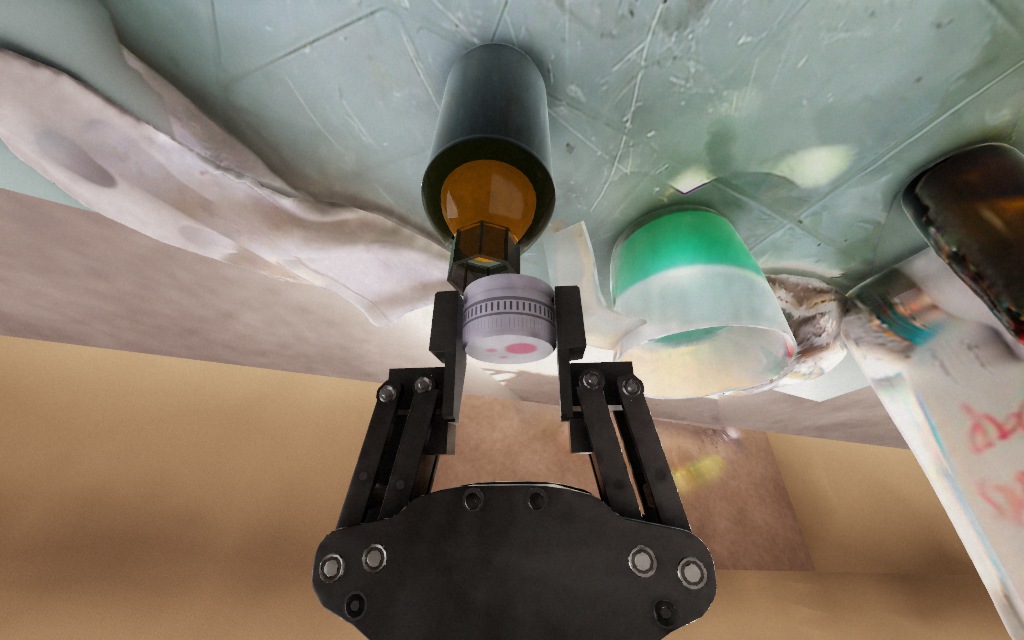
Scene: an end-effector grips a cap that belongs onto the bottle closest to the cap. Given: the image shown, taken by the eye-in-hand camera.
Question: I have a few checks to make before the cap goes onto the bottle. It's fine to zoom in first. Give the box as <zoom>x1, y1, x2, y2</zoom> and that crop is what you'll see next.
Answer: <zoom>430, 180, 620, 370</zoom>
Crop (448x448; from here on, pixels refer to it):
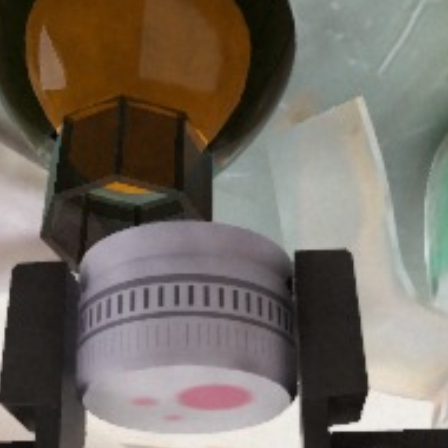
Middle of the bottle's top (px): (126, 235)
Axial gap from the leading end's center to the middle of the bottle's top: 5.0 mm
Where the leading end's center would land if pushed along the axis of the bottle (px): (187, 246)
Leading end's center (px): (186, 275)
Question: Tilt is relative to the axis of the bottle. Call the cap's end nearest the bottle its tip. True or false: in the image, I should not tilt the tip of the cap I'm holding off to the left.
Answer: True
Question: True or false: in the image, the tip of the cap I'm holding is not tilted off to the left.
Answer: False
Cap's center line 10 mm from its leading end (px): (186, 342)
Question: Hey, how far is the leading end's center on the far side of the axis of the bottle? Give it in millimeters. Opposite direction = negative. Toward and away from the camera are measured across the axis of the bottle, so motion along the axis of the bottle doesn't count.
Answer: 1.7
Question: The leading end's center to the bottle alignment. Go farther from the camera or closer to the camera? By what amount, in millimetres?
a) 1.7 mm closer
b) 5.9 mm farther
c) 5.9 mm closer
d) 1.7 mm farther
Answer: a
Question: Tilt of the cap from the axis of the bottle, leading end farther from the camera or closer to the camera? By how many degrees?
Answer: 10 deg closer
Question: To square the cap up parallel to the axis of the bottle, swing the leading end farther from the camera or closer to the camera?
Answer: Farther
